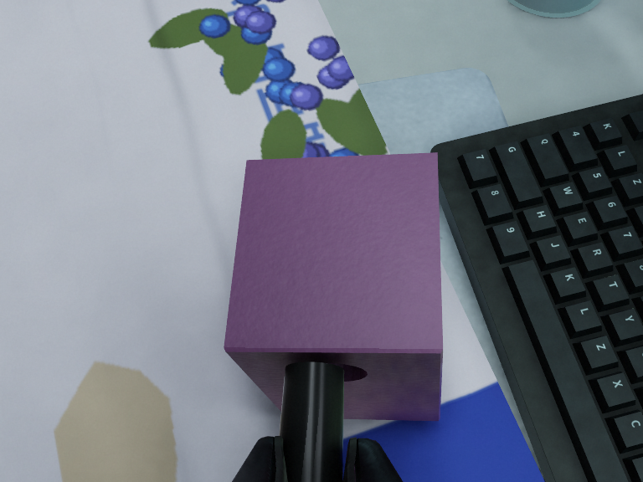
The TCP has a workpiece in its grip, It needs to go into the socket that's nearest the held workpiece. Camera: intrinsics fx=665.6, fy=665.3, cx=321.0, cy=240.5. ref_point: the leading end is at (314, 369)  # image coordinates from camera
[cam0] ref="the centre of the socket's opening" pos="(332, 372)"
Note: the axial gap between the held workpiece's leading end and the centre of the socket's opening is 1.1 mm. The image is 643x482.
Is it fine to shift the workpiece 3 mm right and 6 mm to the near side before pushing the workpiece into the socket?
No. That move goes the wrong way. Shift the workpiece 3 mm right and 6 mm to the far side. Then guide it straight in.
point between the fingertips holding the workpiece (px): (311, 477)
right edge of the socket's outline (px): (367, 374)
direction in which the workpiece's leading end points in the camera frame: [0.05, -0.91, 0.41]
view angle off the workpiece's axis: 77°
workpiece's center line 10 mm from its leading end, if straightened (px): (310, 436)
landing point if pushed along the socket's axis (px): (315, 362)
